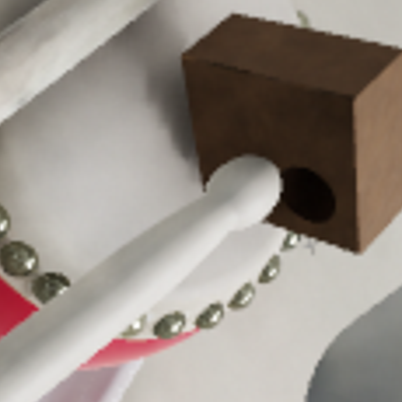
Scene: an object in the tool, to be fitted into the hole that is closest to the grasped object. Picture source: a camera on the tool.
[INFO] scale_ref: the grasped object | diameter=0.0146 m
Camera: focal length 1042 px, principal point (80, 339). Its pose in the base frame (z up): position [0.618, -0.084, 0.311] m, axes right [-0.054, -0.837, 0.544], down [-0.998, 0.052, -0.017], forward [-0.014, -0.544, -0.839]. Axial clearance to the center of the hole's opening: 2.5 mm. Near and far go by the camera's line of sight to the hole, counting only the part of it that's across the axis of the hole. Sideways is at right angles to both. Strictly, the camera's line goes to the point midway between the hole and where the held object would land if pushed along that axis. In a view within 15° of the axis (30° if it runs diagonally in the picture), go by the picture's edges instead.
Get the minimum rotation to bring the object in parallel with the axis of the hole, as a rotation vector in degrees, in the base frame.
[6, 5, 2]
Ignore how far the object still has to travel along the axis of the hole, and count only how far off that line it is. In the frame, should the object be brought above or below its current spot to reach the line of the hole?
Below
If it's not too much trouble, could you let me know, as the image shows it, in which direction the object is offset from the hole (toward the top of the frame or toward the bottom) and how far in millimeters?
Toward the top of the frame, 9.6 mm
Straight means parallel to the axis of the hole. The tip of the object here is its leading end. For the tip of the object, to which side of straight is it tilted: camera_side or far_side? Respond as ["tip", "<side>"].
["tip", "camera_side"]
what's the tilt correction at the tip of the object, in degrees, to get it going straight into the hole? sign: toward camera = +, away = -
-6°
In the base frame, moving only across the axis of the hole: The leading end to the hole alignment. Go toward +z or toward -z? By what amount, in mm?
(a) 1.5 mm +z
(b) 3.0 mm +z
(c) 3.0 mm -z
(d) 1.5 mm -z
b
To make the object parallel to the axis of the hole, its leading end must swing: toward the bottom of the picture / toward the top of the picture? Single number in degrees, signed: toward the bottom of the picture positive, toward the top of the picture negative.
-5
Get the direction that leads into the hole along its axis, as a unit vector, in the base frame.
[0.58, -0.81, 0.00]
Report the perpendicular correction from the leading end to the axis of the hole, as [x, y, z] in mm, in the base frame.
[-7.5, -5.3, 3.0]
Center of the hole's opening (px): (306, 194)
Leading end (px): (271, 168)
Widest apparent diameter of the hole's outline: 68 px
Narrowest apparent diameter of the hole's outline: 44 px
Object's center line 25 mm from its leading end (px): (193, 230)
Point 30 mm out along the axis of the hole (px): (228, 273)
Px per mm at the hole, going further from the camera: 2.9
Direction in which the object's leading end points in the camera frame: [0.74, -0.59, 0.33]
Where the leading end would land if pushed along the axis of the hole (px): (278, 162)
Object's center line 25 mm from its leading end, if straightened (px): (205, 233)
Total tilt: 8°
